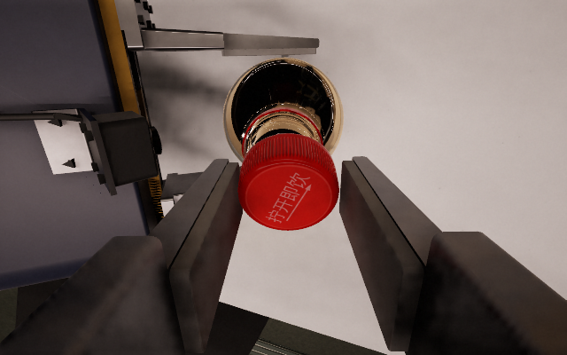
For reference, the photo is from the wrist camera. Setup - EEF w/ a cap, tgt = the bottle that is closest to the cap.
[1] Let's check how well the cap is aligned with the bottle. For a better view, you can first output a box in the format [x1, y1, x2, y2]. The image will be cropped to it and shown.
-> [210, 90, 380, 260]
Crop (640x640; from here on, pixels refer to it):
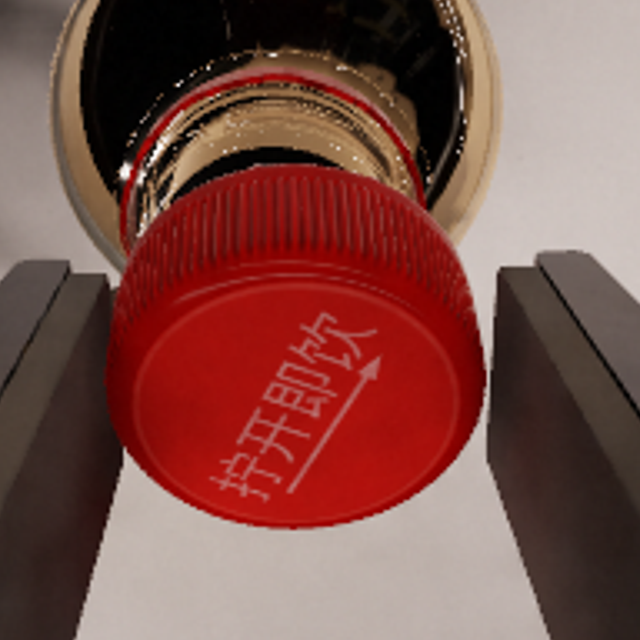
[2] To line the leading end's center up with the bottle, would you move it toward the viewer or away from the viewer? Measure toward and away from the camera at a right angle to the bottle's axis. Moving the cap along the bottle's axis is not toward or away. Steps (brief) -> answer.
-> Leading end at [293, 313], bottle at [272, 269]
Gap along the axis ≈ 4.2 mm
Pushed straight on, it lands at [292, 295]
Its miss has a component of 26.1 px away from the viewer
Scale that way ≈ 10.58 px/mm
Offset = 26.1 / 10.58 = 2.5 mm
Final answer: Toward
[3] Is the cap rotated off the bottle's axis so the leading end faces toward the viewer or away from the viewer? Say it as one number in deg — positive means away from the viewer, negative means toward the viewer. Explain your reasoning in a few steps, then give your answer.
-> If it were straight, the cap would be seen about 22° from end-on
It's seen about 38° from end-on
Its tail end leans 38 - 22 = 16° away from the viewer, so its leading end points toward the viewer
Final answer: -16
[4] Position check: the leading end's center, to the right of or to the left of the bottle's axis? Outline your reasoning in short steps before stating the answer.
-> Leading end at [293, 313], bottle at [272, 269]
Gap along the axis ≈ 4.2 mm
Pushed straight on, it lands at [292, 295]
Its miss has a component of 19.7 px to the right
Scale that way ≈ 11.29 px/mm
Offset = 19.7 / 11.29 = 1.7 mm
Final answer: Right
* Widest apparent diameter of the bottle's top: 285 px
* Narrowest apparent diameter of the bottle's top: 266 px
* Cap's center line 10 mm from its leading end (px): [295, 391]
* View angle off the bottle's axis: 20°
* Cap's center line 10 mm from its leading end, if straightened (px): [294, 362]
